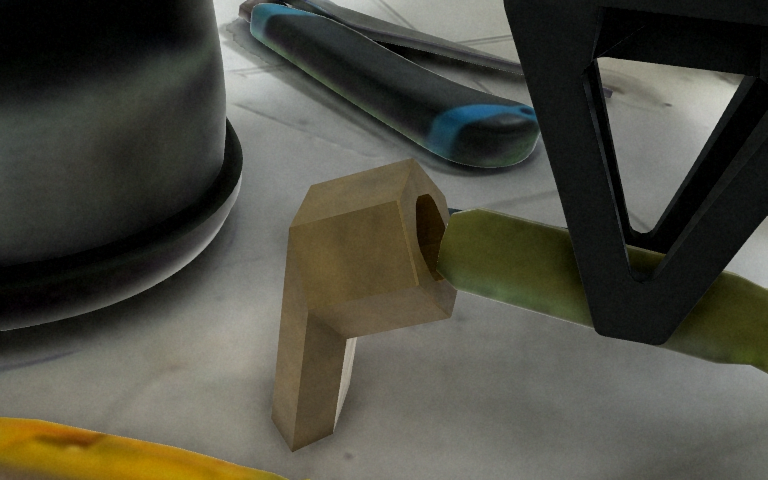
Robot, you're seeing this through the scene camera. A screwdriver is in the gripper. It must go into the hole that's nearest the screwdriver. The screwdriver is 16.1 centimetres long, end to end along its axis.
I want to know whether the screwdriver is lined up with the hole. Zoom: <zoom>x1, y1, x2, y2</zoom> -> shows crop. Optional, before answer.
<zoom>400, 90, 650, 340</zoom>
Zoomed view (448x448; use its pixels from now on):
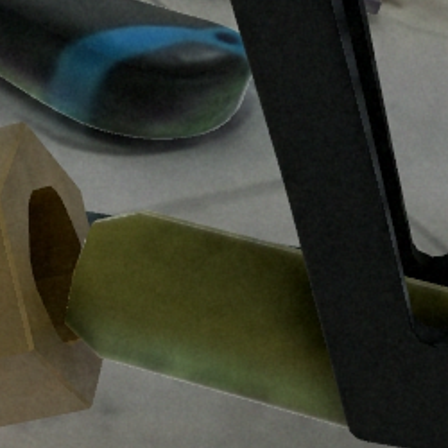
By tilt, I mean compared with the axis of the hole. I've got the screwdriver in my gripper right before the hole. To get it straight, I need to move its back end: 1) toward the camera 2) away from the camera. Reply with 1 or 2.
1
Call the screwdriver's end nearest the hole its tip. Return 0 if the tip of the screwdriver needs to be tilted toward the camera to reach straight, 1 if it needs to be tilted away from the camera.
1
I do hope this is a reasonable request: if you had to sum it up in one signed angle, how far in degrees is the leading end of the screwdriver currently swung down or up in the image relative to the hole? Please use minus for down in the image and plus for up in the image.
+29°
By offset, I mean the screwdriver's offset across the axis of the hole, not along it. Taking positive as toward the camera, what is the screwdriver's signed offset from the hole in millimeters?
+3.5 mm
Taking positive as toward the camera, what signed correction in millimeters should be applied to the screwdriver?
-3.5 mm
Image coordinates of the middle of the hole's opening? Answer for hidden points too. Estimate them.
[59, 264]
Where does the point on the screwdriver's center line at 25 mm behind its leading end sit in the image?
[269, 323]
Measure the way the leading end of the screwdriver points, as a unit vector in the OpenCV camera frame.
[-0.95, -0.27, 0.15]
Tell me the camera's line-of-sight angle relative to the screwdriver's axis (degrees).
85 degrees
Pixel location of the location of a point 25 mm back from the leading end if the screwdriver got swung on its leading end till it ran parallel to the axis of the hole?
[266, 223]
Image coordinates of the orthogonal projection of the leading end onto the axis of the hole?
[80, 259]
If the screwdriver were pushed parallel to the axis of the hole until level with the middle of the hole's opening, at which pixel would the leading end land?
[52, 274]
